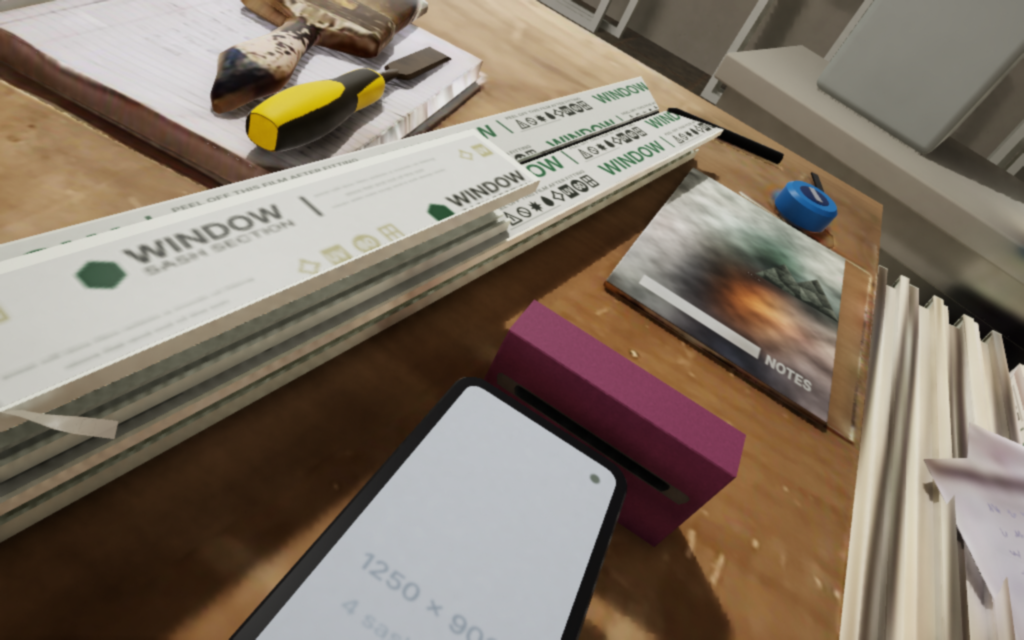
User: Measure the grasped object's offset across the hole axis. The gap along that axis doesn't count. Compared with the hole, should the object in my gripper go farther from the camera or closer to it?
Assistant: It should go farther from the camera.
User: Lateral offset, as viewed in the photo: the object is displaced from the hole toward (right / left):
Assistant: Left
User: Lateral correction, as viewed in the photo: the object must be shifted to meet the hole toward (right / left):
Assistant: Right
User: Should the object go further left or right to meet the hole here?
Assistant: right
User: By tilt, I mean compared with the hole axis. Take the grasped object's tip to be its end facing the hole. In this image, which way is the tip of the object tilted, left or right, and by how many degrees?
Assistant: Left, 1.6 degrees
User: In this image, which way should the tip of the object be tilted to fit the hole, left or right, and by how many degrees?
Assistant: Right, 1.6 degrees
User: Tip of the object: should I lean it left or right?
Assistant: Right.
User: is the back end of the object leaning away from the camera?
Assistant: no
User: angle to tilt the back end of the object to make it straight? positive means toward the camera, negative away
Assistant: -7.3°
